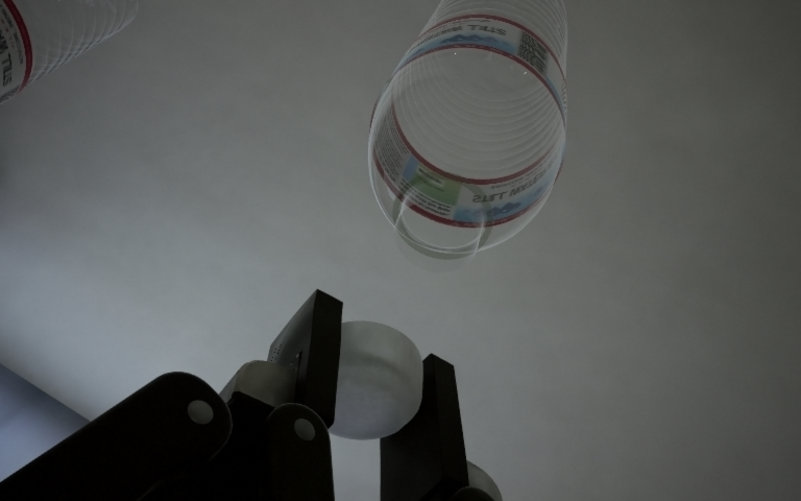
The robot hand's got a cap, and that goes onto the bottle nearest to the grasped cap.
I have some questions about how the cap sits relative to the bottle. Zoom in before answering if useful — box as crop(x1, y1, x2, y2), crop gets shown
crop(220, 150, 570, 500)
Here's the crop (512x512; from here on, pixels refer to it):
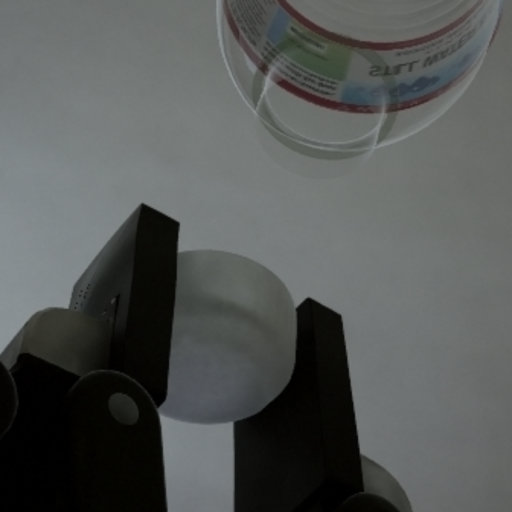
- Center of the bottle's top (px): (315, 128)
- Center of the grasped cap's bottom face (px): (208, 314)
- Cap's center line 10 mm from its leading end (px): (204, 361)
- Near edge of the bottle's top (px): (333, 77)
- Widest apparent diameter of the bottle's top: 125 px
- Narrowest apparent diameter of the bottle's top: 102 px
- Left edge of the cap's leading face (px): (121, 297)
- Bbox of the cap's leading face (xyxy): [120, 247, 296, 375]
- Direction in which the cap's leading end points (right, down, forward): [0.01, -0.57, 0.82]
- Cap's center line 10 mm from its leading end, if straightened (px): (191, 360)
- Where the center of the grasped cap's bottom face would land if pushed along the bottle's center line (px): (255, 185)
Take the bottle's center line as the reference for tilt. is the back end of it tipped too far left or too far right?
right
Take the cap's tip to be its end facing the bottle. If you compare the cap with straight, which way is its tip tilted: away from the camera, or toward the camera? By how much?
Away from the camera, 3 degrees
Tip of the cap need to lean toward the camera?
Yes
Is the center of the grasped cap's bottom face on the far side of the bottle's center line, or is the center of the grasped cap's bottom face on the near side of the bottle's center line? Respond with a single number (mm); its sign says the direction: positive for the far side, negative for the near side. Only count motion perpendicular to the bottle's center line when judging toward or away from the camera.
17
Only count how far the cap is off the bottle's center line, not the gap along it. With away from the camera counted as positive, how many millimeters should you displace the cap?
-17 mm
